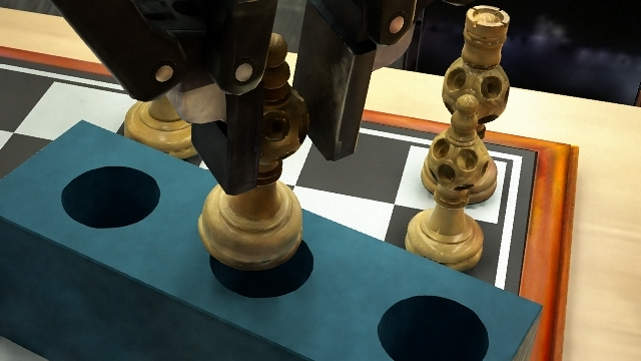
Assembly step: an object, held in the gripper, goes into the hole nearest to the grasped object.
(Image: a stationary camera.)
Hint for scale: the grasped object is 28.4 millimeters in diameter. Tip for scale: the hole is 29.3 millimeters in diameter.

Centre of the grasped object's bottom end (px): [250, 231]
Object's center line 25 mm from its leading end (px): [257, 169]
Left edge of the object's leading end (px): [197, 229]
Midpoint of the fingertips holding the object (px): [272, 153]
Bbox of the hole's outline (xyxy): [209, 226, 313, 297]
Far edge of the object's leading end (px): [251, 193]
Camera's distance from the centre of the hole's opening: 30.2 cm
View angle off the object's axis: 40°
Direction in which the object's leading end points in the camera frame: [-0.12, 0.68, 0.72]
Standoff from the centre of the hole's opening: 13 mm
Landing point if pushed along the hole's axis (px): [250, 265]
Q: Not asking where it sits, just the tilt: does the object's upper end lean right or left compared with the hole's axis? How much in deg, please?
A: 4° right
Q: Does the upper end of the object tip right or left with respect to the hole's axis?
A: Right
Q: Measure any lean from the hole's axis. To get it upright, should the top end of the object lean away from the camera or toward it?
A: away
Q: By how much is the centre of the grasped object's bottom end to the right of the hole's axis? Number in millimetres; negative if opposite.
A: -3
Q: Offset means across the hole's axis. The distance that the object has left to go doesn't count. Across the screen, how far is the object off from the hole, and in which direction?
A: 3 mm to the left
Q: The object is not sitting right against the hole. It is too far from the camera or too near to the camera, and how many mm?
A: Too near to the camera, by 2 mm.
